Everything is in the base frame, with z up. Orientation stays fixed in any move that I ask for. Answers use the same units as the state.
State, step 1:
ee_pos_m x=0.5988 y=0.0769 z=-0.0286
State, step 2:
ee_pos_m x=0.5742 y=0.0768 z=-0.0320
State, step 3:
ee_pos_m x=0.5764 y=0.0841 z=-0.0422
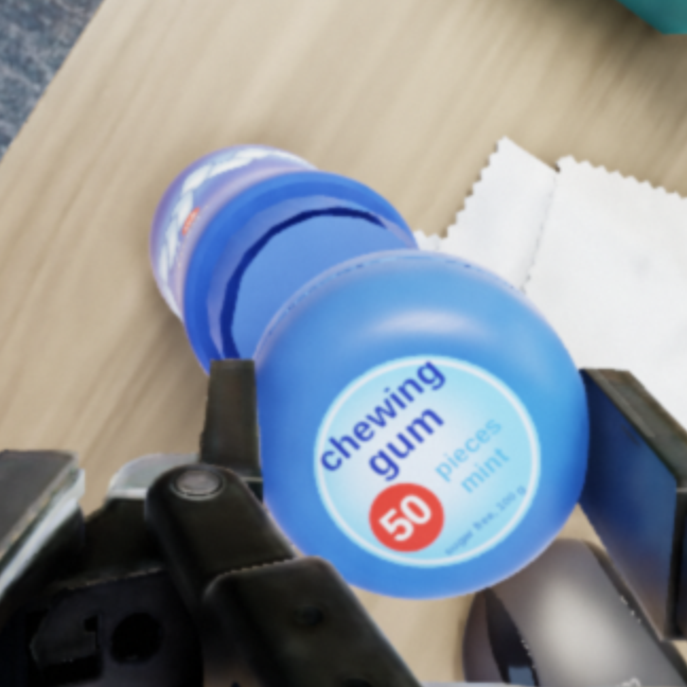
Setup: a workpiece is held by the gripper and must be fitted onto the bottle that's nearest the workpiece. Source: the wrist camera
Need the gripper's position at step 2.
x=0.5742 y=0.0768 z=-0.0320
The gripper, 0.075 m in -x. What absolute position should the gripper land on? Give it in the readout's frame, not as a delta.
x=0.5014 y=0.0841 z=-0.0422
